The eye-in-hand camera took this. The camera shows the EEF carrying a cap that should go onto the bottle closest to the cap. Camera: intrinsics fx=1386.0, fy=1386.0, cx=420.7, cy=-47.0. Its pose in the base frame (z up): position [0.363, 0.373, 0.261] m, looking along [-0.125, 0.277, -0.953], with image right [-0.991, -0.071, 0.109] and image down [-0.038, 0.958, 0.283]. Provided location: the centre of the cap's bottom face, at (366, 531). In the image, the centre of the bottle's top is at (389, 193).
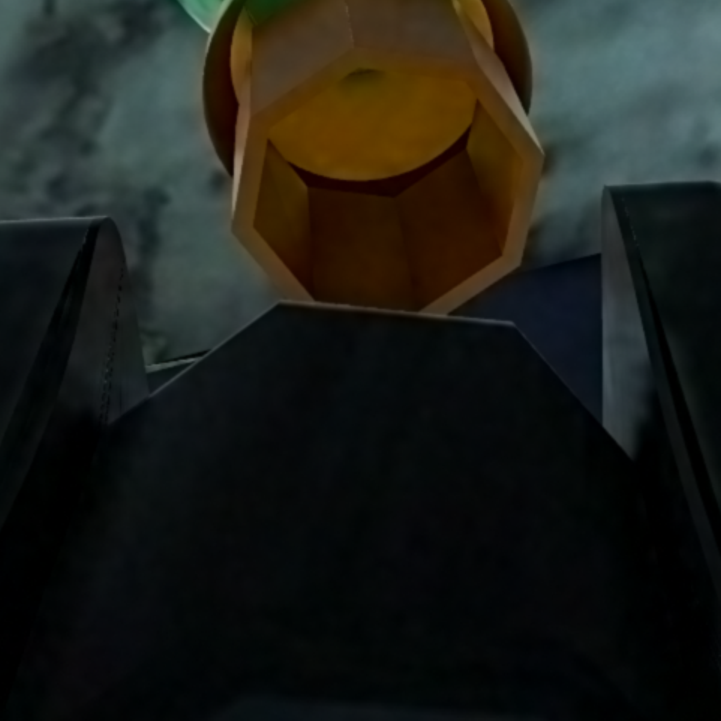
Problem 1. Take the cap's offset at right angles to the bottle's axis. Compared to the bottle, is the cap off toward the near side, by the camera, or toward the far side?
Toward the far side, 1 mm.
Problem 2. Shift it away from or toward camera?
Toward
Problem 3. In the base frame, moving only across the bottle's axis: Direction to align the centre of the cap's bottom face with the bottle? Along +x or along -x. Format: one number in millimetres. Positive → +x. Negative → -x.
-4
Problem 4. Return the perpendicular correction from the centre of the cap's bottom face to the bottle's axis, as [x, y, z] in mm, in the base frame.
[-3.7, -2.1, 0.0]
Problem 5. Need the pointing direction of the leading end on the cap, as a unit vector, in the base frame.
[-0.09, 0.01, -1.00]
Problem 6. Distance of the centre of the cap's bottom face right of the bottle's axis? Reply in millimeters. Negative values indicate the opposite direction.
-4
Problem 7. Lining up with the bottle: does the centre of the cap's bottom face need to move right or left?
Right
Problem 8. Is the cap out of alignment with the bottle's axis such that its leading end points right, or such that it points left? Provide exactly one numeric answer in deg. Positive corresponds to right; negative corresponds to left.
+5
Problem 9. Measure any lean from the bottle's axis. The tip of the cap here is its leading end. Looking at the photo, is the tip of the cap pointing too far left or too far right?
It's pointing too far right.
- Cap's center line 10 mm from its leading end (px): (362, 699)
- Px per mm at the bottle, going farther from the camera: 13.2
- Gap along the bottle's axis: 31 mm
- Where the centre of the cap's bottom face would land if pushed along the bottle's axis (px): (334, 220)
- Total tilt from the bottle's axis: 5 degrees
